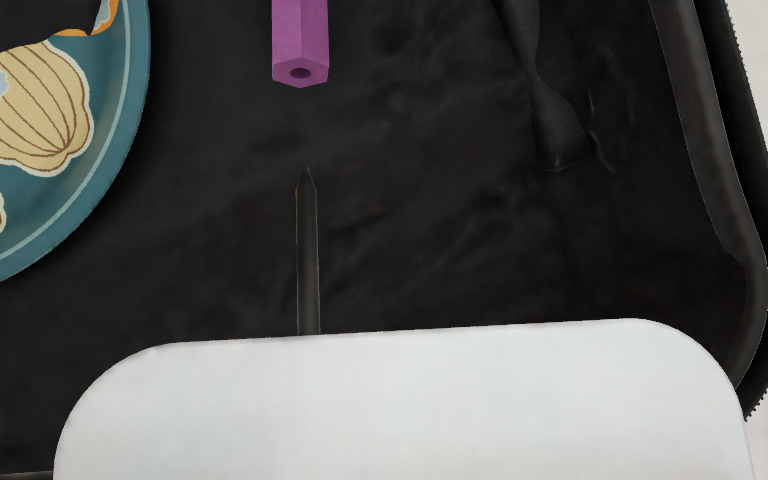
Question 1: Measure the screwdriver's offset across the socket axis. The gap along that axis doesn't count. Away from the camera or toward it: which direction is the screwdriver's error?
Toward the camera.

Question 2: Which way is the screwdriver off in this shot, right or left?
It's off to the right.

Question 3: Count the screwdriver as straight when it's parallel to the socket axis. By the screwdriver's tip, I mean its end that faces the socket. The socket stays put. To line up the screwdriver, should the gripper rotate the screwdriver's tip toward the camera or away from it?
Rotate the tip 10.6° toward the camera.

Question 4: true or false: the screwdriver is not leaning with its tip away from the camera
false

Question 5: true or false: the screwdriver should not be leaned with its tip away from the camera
true
